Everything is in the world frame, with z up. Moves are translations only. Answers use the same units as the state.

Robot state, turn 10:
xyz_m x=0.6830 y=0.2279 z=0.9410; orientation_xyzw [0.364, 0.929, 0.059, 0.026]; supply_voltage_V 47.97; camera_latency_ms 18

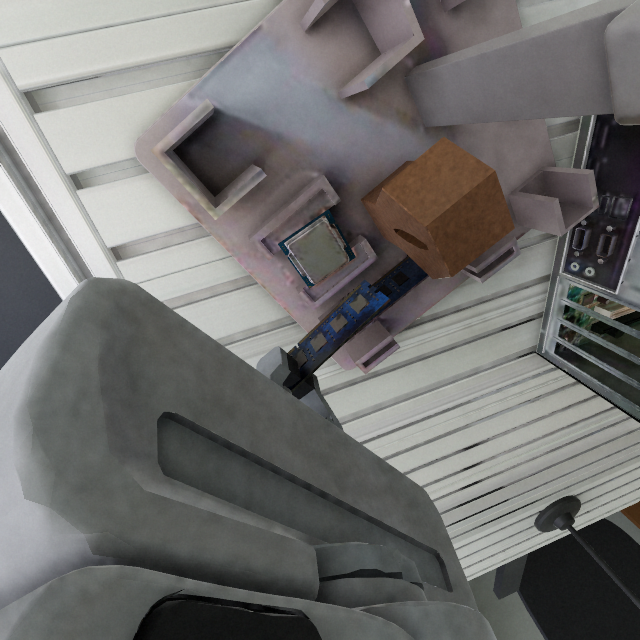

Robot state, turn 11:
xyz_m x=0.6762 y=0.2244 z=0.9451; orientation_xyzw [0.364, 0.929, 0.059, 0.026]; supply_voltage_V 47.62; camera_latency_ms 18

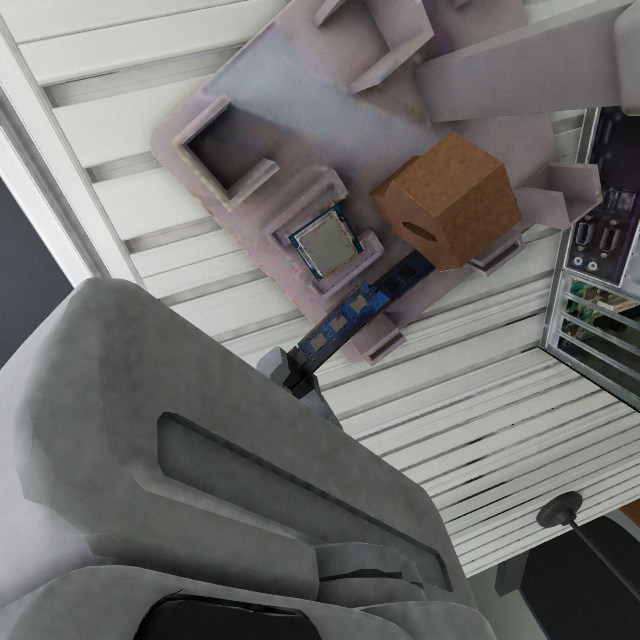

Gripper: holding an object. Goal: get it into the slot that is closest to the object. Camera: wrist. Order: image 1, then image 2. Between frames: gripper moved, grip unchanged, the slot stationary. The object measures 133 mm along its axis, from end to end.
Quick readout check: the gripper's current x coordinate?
0.6762
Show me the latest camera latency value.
18 ms
